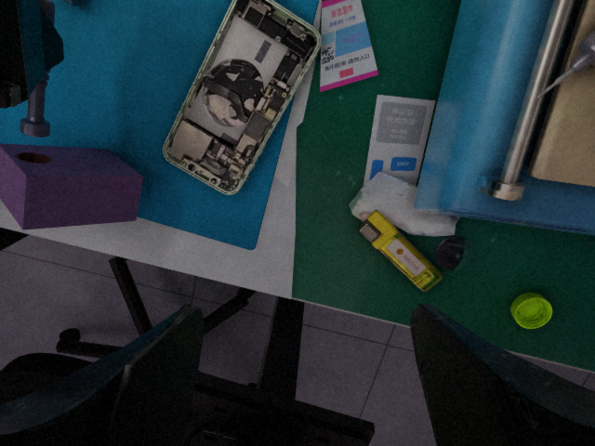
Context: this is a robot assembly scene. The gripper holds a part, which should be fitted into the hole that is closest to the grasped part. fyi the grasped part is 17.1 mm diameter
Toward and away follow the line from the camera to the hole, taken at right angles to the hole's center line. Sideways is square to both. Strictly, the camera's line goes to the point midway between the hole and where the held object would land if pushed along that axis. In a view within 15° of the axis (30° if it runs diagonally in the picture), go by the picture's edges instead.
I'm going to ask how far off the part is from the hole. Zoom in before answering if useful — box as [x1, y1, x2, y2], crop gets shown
[0, 90, 120, 210]
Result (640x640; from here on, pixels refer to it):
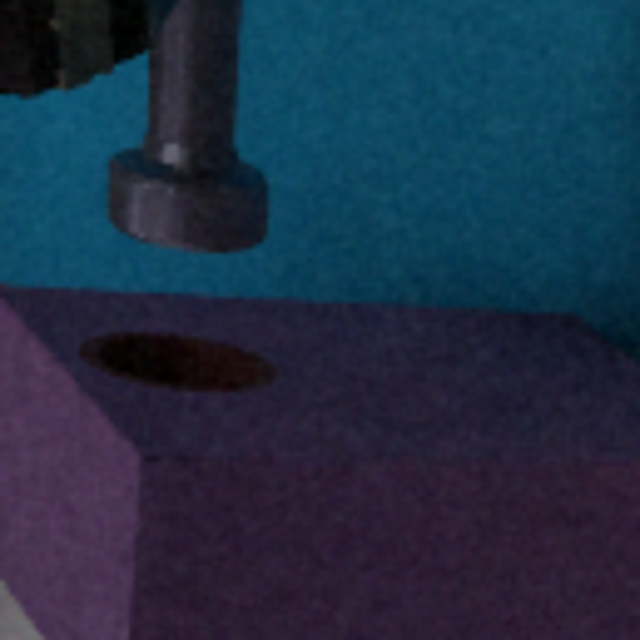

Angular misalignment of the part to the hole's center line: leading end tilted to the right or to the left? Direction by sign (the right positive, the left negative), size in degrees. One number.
2

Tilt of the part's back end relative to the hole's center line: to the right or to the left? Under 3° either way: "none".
none

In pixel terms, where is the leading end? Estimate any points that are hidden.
x=188, y=231

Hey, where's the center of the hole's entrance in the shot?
x=179, y=362

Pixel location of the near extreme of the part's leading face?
x=186, y=252

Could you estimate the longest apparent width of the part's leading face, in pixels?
161

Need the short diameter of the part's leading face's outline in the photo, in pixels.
41

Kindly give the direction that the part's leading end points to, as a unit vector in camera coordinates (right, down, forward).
[-0.27, 0.89, 0.38]

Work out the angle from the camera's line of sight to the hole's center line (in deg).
71

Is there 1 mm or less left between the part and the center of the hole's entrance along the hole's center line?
no

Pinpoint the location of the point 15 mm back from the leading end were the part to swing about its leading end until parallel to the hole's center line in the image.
x=196, y=114

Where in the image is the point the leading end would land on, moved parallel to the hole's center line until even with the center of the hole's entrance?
x=178, y=362
